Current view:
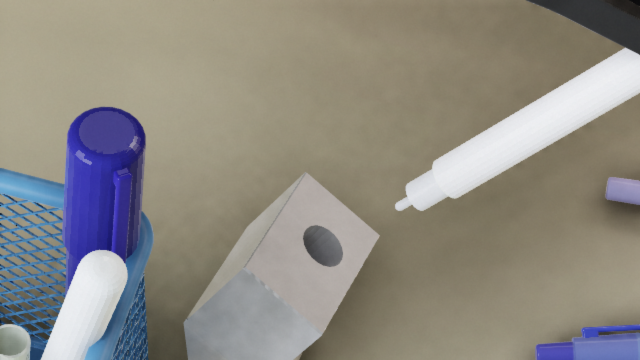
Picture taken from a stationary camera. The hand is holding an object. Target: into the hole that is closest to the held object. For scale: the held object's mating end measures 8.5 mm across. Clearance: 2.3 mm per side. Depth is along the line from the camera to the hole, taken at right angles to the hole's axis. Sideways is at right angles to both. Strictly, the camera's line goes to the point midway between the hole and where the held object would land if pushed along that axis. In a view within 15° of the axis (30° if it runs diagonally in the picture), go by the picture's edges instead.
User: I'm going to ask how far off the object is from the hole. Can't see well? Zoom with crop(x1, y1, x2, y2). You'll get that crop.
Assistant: crop(260, 80, 540, 360)
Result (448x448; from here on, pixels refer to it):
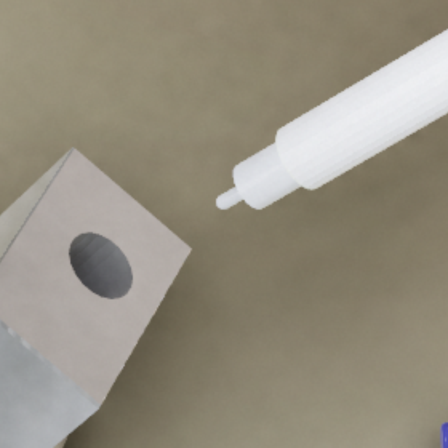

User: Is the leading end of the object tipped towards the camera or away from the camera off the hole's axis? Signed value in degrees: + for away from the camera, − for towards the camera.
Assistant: -10

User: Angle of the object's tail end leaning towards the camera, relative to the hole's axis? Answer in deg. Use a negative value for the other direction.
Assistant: -10

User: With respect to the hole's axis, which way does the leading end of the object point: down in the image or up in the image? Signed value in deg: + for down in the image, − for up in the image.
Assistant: -10

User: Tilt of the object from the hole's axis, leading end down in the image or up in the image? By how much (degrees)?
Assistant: Up, 10°

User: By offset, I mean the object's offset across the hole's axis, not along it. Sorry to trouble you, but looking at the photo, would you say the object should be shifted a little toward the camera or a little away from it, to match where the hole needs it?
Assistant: toward

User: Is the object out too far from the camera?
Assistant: Yes

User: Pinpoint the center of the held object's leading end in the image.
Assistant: (217, 205)

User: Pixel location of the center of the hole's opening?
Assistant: (101, 265)

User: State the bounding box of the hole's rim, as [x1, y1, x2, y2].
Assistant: [69, 232, 132, 298]

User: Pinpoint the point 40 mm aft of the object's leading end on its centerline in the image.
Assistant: (400, 98)

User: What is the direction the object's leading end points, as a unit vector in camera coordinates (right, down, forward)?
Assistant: [-0.74, 0.45, 0.51]

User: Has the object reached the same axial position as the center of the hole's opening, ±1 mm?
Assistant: No

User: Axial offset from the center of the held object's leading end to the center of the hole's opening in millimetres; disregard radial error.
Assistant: 24.8 mm

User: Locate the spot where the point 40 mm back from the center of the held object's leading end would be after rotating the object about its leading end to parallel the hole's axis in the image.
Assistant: (359, 80)

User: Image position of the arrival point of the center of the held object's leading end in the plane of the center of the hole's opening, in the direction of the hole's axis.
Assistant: (136, 277)

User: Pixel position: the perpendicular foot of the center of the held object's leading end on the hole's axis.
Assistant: (182, 192)

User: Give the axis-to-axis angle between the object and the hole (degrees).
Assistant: 14°

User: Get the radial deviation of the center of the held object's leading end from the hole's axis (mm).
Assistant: 7.4 mm
